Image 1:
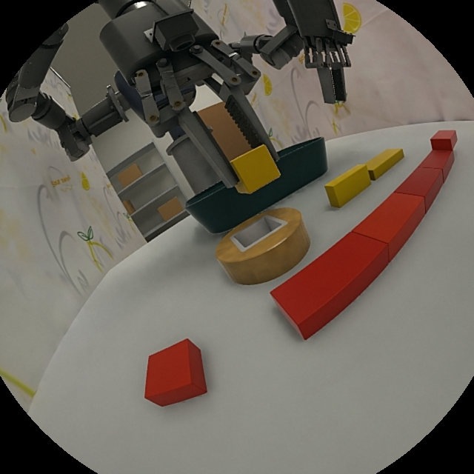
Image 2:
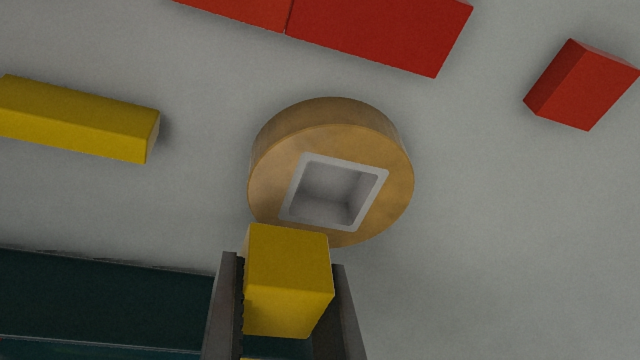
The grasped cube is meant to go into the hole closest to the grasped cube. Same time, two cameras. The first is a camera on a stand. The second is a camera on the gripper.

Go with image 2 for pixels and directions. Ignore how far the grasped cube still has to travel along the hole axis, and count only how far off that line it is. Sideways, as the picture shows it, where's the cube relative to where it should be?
Too far left
